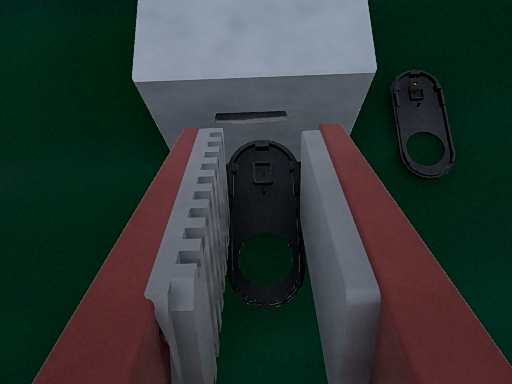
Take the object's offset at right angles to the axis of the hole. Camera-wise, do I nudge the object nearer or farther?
farther

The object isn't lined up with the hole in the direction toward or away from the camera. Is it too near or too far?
Too near

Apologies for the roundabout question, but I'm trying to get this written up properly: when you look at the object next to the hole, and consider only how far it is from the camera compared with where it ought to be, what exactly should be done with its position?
Move it farther from the camera

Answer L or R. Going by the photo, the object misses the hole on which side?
R
